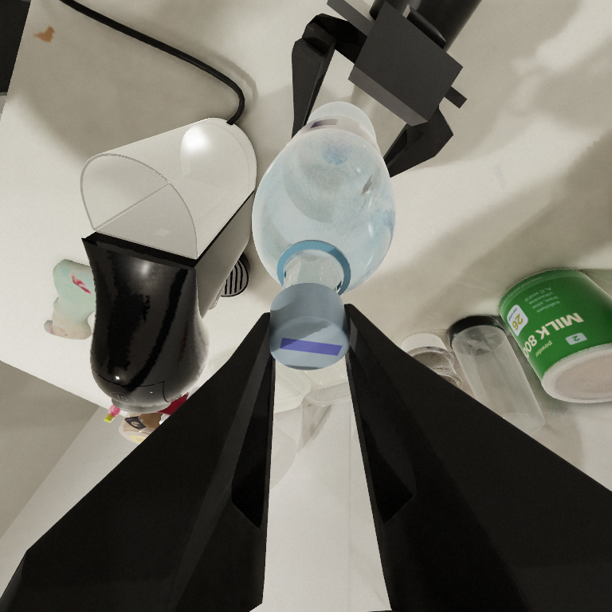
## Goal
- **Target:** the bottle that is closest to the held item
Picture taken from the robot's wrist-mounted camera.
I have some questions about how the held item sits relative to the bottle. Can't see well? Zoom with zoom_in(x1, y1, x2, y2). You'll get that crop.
zoom_in(270, 250, 370, 350)
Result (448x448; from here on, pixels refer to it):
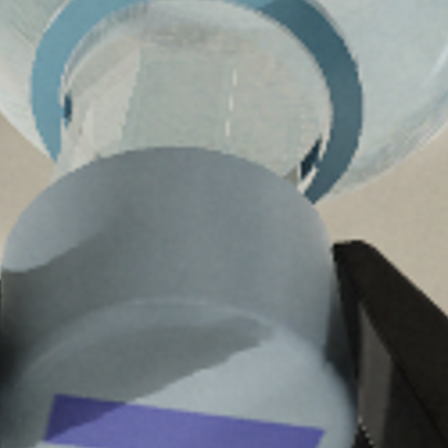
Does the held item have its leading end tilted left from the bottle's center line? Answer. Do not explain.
yes
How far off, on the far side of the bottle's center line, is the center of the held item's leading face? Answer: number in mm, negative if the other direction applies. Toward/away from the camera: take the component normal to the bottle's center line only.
2
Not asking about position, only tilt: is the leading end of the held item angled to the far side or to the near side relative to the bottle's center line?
far side
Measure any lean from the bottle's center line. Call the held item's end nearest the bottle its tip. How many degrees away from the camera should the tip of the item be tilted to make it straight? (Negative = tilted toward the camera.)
-2°
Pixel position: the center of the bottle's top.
[171, 238]
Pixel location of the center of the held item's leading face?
[167, 281]
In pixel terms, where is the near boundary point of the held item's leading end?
[191, 146]
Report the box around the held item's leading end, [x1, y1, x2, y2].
[0, 146, 333, 392]
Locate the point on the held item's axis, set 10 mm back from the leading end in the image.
[173, 367]
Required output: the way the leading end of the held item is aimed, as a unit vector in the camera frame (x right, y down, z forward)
[-0.04, -0.66, 0.75]
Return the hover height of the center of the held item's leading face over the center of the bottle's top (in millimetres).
3 mm
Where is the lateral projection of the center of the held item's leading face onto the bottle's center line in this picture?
[166, 264]
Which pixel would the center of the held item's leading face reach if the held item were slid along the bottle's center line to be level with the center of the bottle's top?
[172, 255]
